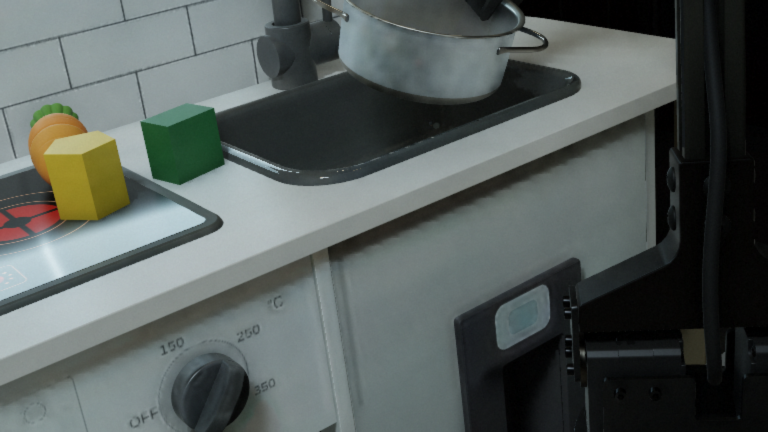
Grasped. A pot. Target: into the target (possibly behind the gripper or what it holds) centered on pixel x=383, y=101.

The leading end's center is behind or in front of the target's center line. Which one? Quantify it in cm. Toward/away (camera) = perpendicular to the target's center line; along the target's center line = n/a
Unclear from this view: somewhere between 1.70 cm in front and 0.60 cm in front. I'd look again from closer, or from another side.
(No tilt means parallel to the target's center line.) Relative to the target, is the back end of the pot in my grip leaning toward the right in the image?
Yes
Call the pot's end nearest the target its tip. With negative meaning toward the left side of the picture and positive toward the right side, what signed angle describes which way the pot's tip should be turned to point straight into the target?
+16°
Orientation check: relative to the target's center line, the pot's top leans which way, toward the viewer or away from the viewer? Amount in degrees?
toward, 7°
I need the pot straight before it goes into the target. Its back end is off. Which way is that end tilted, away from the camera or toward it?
Toward the camera.
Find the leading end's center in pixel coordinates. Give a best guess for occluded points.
(418, 74)
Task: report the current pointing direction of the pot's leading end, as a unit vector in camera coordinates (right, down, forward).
[-0.16, 0.85, 0.50]
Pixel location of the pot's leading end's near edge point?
(420, 104)
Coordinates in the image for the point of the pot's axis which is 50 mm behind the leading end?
(432, 3)
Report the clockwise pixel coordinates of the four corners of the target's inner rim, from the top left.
(182, 125), (429, 45), (586, 77), (317, 180)
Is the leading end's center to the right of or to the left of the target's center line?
right
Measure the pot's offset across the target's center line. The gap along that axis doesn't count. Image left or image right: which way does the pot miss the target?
Image right
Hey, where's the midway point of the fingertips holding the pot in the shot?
(484, 9)
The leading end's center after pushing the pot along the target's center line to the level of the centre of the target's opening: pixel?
(421, 102)
